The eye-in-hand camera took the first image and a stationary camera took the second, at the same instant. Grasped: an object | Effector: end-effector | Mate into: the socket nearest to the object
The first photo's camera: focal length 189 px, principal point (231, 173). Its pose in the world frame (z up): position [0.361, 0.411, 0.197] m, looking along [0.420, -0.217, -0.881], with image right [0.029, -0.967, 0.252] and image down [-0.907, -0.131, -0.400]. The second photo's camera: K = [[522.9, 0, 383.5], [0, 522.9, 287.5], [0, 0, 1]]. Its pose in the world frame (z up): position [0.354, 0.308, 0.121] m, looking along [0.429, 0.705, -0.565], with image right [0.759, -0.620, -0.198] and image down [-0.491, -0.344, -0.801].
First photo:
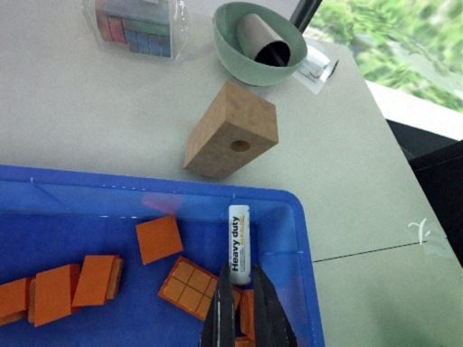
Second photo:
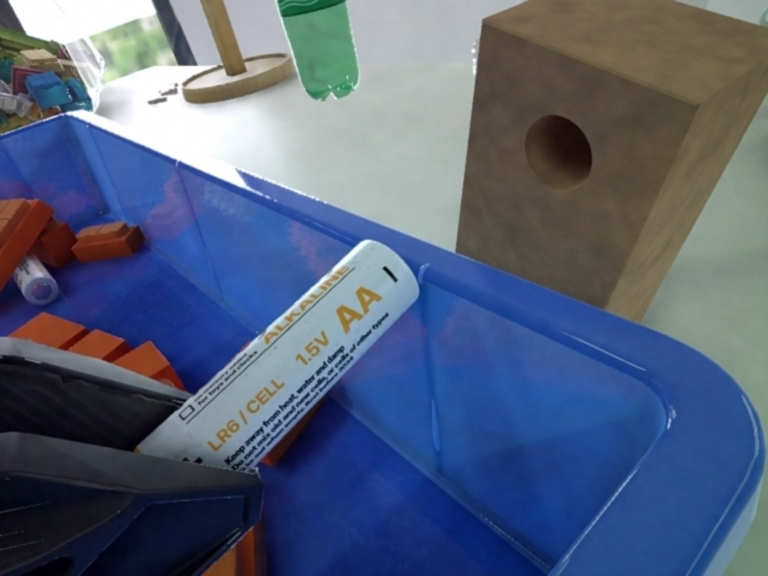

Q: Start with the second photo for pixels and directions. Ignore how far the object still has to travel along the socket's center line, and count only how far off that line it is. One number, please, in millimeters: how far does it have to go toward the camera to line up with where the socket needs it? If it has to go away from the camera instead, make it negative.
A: +1 mm
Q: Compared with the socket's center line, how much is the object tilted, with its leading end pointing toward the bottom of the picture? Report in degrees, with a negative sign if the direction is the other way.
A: -11
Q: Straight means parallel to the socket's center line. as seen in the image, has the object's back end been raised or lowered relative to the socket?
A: it's been lowered.
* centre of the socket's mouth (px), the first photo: (240, 146)
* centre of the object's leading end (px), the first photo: (239, 205)
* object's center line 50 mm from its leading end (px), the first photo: (240, 283)
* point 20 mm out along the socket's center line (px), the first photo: (239, 168)
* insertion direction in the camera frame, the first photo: [0.03, -0.91, 0.42]
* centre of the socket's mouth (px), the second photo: (556, 153)
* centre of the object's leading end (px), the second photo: (390, 269)
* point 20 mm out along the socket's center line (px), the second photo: (495, 192)
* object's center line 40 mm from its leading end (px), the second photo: (215, 439)
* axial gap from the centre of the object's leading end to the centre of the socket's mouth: 4.9 cm
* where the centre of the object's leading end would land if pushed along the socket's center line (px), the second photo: (558, 163)
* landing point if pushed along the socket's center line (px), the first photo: (239, 147)
